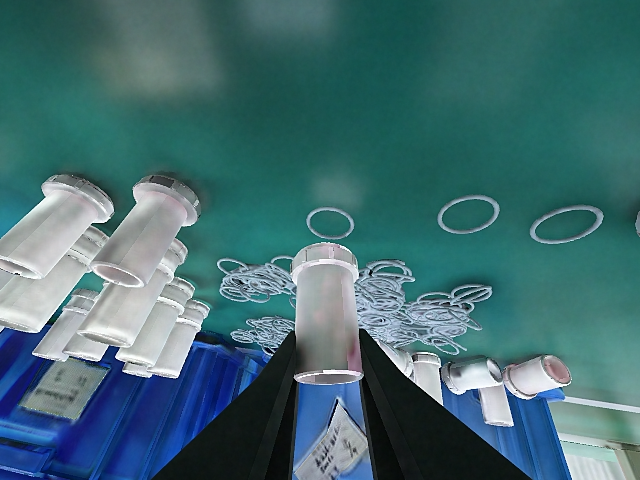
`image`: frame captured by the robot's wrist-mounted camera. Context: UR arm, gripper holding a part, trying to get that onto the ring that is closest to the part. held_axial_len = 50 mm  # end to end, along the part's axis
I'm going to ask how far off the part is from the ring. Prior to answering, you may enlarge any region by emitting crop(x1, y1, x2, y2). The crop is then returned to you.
crop(180, 150, 450, 420)
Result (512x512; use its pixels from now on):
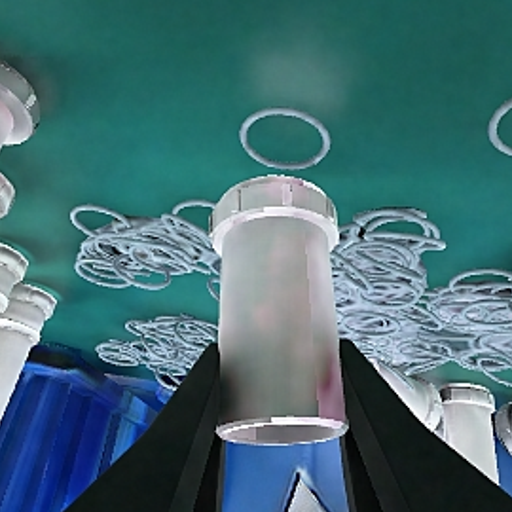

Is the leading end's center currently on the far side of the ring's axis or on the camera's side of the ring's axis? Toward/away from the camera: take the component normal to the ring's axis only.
far side

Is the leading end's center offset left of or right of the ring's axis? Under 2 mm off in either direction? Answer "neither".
neither

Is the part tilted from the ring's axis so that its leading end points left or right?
left

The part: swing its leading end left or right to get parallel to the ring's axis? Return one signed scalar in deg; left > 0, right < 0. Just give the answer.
-9

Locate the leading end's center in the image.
(273, 205)

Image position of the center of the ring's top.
(284, 142)

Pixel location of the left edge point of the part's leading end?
(219, 204)

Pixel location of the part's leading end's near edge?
(278, 173)

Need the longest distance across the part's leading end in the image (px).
109

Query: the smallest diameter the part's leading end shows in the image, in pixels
59

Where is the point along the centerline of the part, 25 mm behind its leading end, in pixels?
(277, 303)

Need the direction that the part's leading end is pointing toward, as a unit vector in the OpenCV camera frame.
[-0.02, -0.80, 0.60]

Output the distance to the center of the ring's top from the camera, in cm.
13.4 cm

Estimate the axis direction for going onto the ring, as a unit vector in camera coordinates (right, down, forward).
[0.14, -0.79, 0.60]

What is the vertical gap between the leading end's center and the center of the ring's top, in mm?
19

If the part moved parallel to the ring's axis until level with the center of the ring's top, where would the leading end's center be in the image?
(282, 146)

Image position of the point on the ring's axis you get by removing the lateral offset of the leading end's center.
(274, 201)

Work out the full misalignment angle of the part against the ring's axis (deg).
9
